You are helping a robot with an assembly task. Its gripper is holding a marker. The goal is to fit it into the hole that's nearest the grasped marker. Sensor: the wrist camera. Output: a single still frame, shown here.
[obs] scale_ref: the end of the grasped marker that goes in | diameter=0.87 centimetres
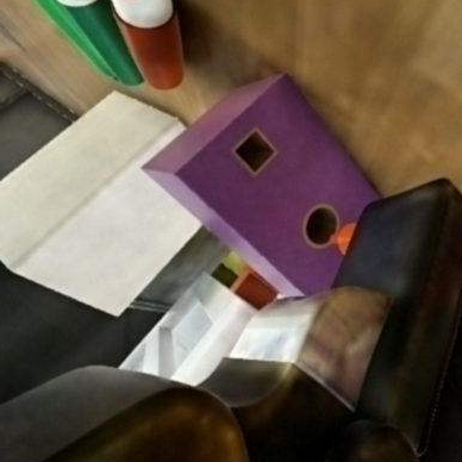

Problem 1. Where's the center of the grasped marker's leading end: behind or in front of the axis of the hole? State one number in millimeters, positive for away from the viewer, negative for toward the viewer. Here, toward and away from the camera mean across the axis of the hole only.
-2.1
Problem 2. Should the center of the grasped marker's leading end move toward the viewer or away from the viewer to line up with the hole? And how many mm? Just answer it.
away, 2.1 mm
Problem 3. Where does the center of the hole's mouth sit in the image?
(321, 226)
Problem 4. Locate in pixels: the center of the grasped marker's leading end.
(332, 238)
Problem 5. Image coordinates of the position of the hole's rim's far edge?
(336, 230)
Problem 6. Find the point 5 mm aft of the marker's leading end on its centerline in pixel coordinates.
(342, 239)
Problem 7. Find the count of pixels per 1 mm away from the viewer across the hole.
2.7
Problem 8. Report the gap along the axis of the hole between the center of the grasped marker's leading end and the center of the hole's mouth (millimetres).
9.1 mm
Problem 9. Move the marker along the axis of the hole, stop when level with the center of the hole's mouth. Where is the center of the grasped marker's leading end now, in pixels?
(314, 232)
